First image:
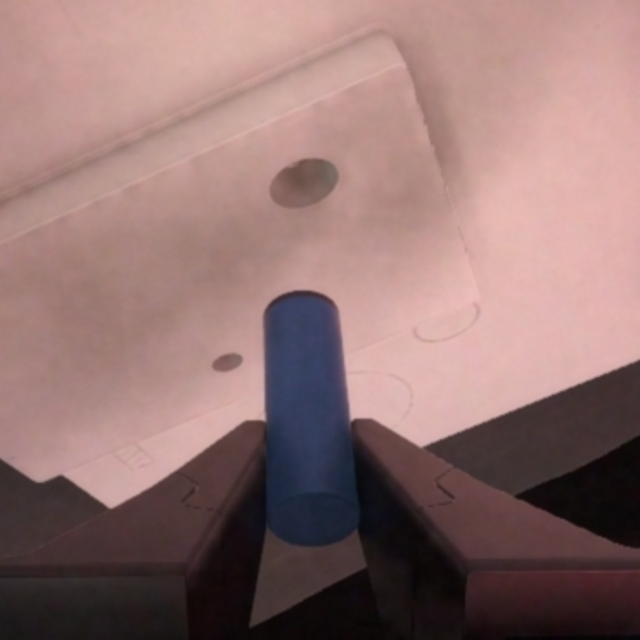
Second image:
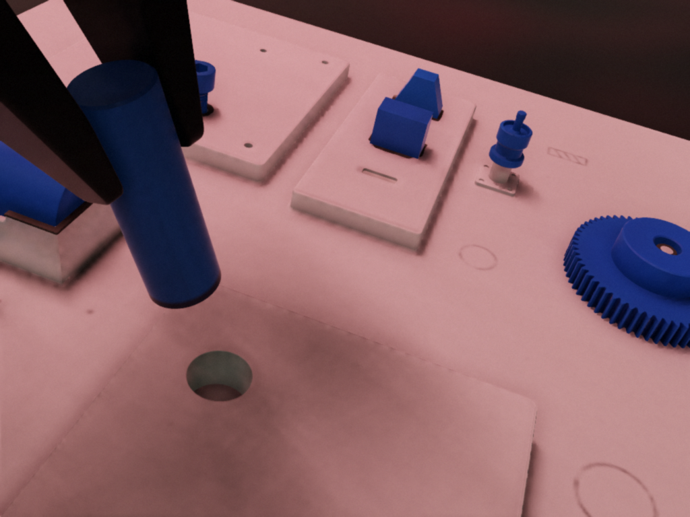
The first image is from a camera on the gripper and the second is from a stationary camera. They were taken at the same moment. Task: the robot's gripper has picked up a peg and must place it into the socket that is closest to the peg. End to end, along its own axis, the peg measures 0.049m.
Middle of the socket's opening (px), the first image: (304, 184)
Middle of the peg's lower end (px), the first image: (301, 316)
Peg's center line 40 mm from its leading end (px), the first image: (311, 476)
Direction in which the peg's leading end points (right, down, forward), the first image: [-0.01, -0.64, 0.77]
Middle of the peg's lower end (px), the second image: (185, 282)
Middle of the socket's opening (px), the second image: (219, 374)
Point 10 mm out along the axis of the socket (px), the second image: (222, 348)
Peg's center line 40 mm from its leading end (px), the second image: (128, 128)
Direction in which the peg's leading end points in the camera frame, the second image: [0.10, 0.72, 0.69]
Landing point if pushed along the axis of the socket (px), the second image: (179, 394)
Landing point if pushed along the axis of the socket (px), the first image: (257, 186)

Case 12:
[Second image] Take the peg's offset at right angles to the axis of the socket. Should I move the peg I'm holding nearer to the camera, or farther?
I should move it farther.

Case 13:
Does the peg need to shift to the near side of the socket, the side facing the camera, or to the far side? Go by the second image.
far

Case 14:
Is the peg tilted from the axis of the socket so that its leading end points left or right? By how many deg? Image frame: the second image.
Right, 16.3 degrees

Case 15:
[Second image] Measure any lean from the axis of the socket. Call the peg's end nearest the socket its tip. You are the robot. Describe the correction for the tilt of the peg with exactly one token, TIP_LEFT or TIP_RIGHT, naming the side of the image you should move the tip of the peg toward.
TIP_LEFT

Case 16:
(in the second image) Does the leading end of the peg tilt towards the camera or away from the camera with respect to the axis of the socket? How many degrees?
Away, 2.8 degrees

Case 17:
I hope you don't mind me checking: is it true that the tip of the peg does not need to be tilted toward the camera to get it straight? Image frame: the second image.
No

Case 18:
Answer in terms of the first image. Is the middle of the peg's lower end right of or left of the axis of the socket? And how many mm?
Left, 10.6 mm

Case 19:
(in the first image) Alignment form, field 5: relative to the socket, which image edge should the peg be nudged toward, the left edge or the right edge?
Right edge
